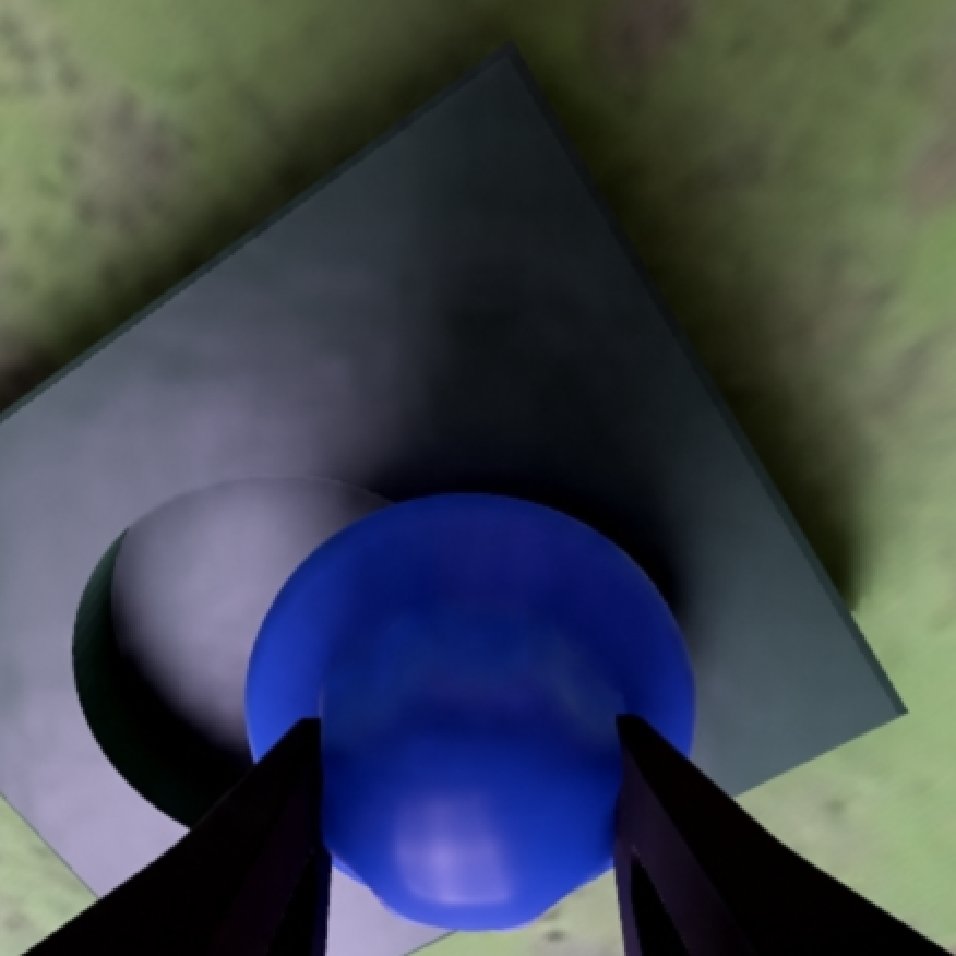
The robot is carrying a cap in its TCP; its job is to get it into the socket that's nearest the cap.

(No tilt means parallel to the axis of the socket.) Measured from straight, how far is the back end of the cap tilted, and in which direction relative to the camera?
5°, toward the camera

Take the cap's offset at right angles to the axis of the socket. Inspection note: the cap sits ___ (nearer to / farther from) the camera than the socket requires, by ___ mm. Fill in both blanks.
Nearer to, 5 mm

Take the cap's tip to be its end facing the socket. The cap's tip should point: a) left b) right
a

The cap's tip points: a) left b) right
b

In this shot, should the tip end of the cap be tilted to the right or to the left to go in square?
It should be tilted to the left.

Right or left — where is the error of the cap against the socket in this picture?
Right

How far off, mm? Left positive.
-24 mm
